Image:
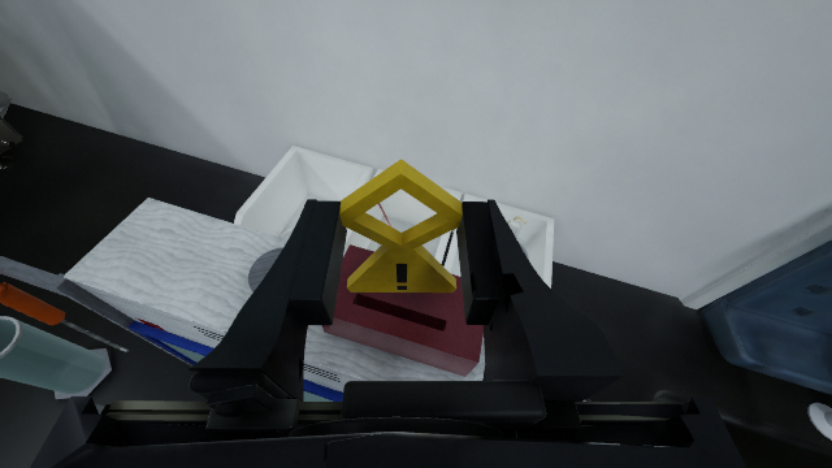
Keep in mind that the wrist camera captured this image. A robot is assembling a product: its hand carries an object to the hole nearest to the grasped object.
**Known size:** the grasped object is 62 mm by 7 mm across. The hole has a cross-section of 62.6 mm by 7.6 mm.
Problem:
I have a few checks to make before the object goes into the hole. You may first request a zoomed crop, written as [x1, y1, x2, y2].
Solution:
[300, 150, 590, 440]
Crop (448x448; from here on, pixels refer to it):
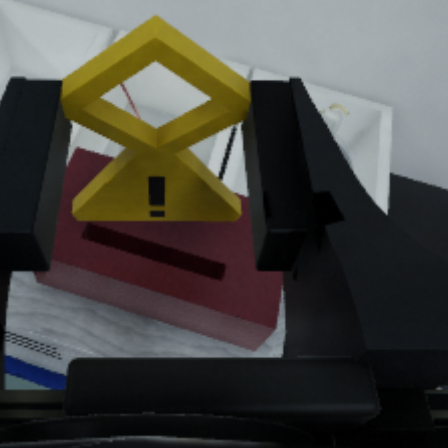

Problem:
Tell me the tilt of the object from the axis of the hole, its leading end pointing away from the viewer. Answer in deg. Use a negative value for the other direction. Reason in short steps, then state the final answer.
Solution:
Leading end at (157, 213)
50 mm back along its center line: (156, 143)
If it were straight, that would be at (167, 137)
The difference has a component of 7.0 px toward the viewer
At about 2.77 px/mm, that's 7.0 / 2.77 = 2.5 mm
Its upper end leans asin(2.5 / 50) = 3° that way, so its leading end points away from the viewer
So: 3

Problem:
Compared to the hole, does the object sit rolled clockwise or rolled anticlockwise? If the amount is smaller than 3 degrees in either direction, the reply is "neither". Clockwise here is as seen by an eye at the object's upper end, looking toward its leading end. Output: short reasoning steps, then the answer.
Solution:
Across its leading end, its midline runs from (76, 212) to (236, 213)
Matched to the hole, that would run from (82, 192) to (235, 234)
So it's rolled about 16° anticlockwise
So: Anticlockwise

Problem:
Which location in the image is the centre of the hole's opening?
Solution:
(153, 251)

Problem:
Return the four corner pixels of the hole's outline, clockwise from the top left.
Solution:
(87, 222), (226, 264), (222, 281), (80, 237)

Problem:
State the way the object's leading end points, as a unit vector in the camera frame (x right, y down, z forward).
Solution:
[-0.03, 0.55, 0.84]

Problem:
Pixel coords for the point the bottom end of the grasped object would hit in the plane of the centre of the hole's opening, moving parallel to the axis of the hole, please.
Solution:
(153, 245)
